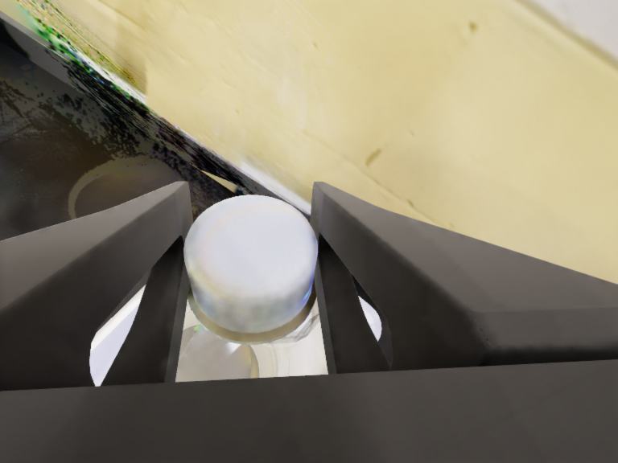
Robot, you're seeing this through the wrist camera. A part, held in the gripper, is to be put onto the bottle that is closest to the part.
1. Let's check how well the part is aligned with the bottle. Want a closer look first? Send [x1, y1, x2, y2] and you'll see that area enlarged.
[30, 93, 400, 463]
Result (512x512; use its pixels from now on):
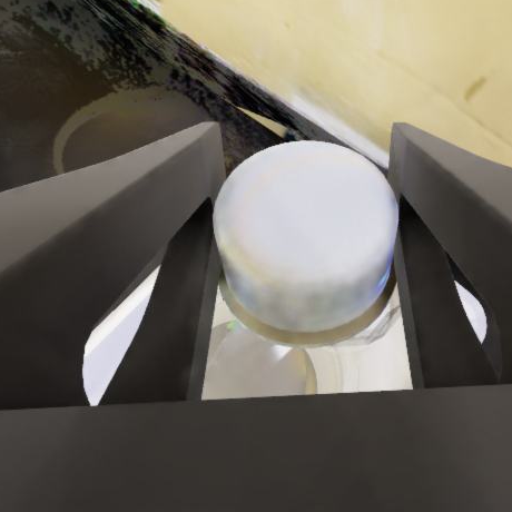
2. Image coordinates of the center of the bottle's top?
[360, 285]
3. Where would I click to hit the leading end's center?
[309, 264]
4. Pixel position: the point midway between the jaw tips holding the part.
[307, 154]
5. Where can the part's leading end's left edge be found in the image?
[217, 266]
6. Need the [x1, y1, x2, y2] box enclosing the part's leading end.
[217, 195, 397, 348]
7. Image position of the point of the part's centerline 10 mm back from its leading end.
[308, 233]
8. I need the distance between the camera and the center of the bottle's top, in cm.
14.2 cm
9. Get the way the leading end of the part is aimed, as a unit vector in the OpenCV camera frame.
[-0.08, 0.63, 0.77]
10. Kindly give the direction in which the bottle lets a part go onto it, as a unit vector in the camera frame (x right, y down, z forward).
[-0.30, 0.39, 0.87]
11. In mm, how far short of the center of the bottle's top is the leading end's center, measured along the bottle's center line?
29.3 mm
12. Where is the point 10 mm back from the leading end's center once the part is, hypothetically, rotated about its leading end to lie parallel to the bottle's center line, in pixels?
[320, 247]
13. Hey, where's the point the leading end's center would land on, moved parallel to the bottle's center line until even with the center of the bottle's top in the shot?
[284, 300]
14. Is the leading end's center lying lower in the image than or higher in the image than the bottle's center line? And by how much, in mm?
4.8 mm lower
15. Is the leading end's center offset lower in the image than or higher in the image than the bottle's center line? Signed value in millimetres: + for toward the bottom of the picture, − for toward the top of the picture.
+4.8
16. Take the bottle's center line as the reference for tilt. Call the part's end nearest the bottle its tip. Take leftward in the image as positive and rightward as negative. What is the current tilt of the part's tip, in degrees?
-12.4°
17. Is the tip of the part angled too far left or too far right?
Too far right
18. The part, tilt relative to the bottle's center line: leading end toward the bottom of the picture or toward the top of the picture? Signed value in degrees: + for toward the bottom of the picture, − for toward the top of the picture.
+15.1
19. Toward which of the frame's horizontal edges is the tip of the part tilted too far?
Toward the bottom edge
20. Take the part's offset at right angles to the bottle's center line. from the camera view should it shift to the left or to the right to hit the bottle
to the right
